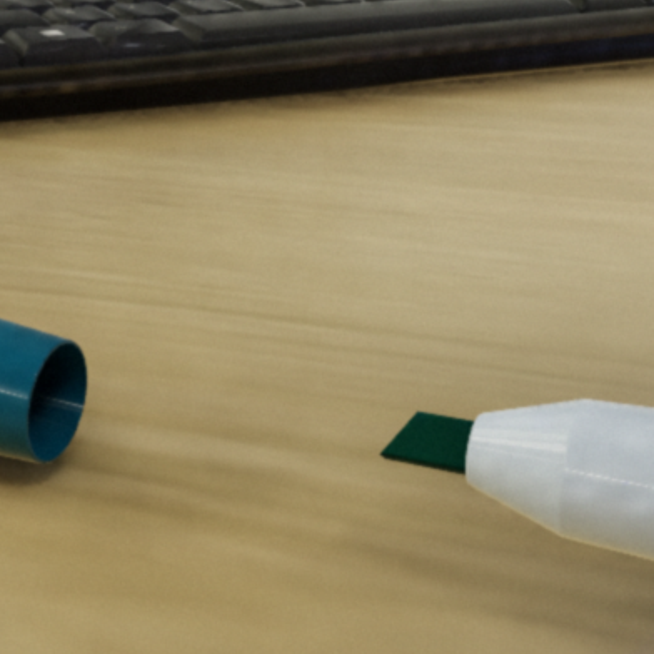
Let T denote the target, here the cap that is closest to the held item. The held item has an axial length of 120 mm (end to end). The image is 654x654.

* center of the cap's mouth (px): (58,402)
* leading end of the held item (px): (385,442)
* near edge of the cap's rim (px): (31,396)
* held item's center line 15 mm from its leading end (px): (566,477)
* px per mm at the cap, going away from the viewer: 4.0
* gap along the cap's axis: 33.8 mm
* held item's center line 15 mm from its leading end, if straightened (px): (565,484)
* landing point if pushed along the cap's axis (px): (62,365)
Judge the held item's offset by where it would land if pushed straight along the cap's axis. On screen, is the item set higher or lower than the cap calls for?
higher
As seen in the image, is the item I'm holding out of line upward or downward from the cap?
upward
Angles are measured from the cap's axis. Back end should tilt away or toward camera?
away
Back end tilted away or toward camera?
toward
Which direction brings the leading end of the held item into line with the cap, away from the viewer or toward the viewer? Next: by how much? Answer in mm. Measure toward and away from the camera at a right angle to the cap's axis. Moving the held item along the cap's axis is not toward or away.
1.1 mm away
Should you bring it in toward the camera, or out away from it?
Out away from it
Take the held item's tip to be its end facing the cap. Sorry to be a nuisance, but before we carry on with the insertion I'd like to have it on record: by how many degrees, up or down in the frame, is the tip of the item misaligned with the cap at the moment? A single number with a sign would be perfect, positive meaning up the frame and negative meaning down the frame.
-2°
